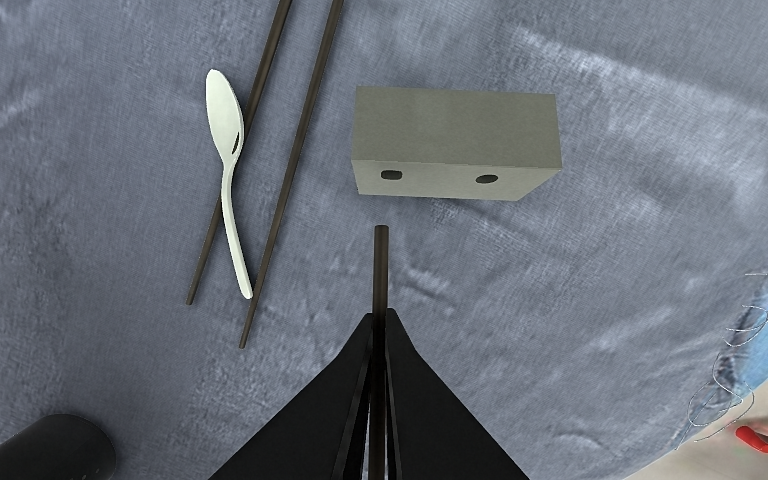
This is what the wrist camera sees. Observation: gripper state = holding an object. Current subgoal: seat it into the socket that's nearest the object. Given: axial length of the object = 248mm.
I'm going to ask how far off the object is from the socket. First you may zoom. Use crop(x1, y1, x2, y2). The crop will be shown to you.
crop(290, 120, 460, 290)
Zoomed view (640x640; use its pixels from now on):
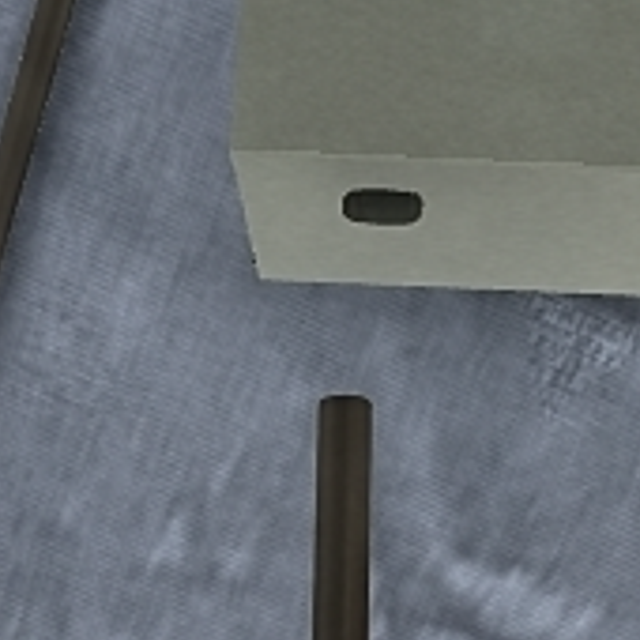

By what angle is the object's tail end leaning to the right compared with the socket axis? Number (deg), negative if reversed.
1

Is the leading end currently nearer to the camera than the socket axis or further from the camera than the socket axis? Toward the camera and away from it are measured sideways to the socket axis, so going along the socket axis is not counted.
Nearer

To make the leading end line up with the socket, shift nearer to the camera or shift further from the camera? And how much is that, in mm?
2.9 mm further

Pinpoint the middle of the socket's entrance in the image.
(382, 207)

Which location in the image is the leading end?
(344, 400)

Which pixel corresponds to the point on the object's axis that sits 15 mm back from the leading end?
(342, 530)

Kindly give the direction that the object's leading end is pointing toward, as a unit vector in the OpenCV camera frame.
[0.02, -0.98, 0.22]

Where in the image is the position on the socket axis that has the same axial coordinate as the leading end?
(375, 407)

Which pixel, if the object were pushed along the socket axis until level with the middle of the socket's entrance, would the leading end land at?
(353, 196)

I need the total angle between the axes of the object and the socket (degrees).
1
